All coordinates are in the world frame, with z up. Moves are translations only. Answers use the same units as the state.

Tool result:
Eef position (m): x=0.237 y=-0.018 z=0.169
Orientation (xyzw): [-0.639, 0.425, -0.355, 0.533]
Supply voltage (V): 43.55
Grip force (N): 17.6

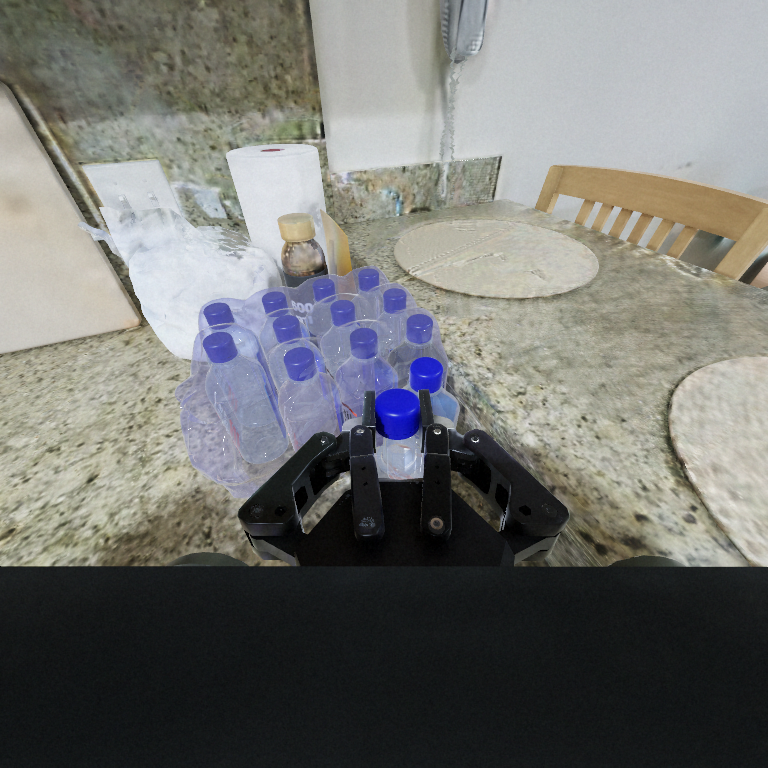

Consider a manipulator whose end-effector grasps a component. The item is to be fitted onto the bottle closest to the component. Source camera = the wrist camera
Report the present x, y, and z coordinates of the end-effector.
x=0.237 y=-0.018 z=0.169
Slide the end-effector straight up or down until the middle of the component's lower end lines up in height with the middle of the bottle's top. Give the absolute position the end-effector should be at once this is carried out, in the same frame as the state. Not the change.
x=0.237 y=-0.018 z=0.151
